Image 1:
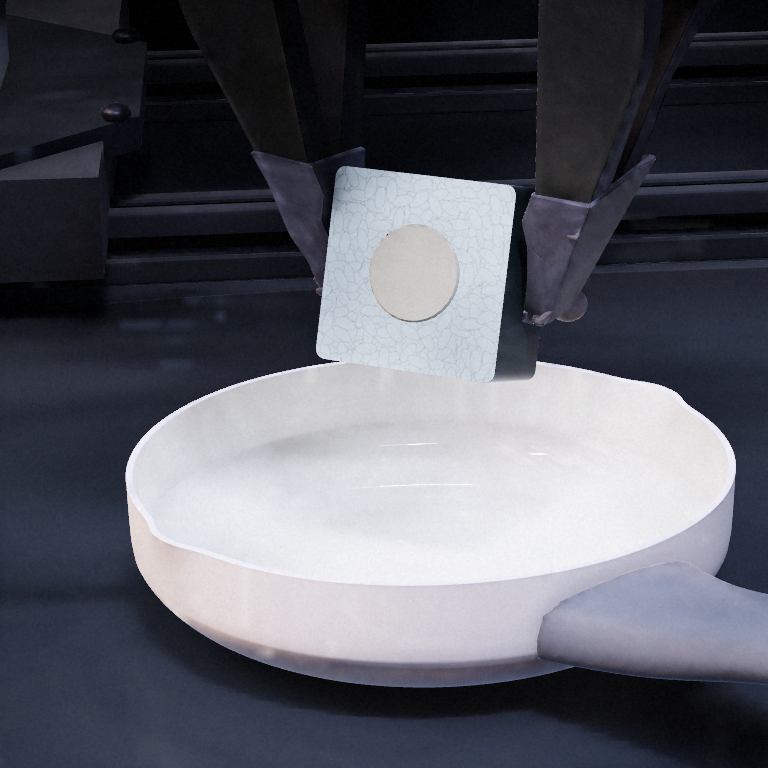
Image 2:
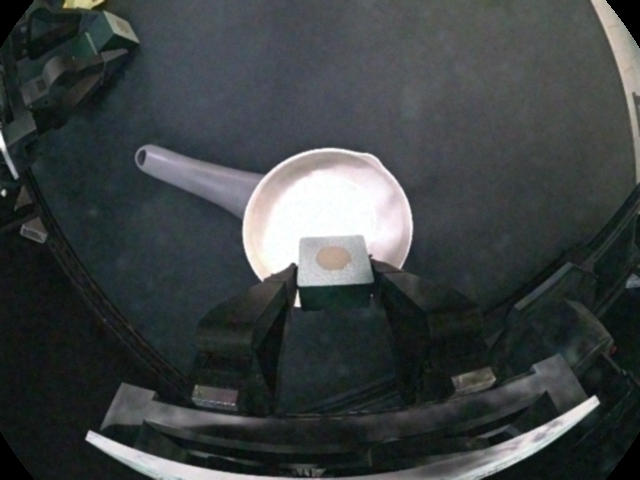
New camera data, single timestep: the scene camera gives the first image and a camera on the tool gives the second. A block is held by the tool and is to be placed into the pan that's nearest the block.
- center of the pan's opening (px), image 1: (425, 458)
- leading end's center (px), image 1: (425, 369)
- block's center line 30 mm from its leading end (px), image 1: (443, 213)
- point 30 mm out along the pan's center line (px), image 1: (424, 311)
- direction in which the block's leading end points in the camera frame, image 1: [-0.12, 0.99, 0.08]
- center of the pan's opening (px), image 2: (330, 238)
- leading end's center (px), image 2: (331, 249)
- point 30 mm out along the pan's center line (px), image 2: (333, 258)
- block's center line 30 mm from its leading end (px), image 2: (335, 288)
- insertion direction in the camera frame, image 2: [-0.01, -0.37, 0.93]
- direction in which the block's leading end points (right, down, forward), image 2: [-0.02, -0.64, 0.77]
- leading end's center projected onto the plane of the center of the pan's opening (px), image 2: (330, 238)
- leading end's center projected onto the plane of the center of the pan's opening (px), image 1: (426, 459)

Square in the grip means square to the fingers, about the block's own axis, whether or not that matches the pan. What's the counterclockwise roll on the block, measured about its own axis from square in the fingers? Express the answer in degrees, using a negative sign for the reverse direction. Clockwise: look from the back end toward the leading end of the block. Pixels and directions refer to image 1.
-1

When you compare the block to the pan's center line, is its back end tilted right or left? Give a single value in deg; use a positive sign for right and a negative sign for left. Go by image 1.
7

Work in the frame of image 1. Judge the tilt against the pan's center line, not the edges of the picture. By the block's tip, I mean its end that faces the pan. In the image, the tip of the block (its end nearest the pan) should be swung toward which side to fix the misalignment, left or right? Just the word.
right

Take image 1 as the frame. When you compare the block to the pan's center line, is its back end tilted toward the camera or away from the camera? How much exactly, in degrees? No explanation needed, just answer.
away, 16°

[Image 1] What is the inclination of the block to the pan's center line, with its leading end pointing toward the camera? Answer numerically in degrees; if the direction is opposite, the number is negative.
16

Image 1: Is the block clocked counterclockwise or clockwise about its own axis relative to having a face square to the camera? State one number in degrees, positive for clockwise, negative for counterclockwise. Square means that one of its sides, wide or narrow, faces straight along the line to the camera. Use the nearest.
23
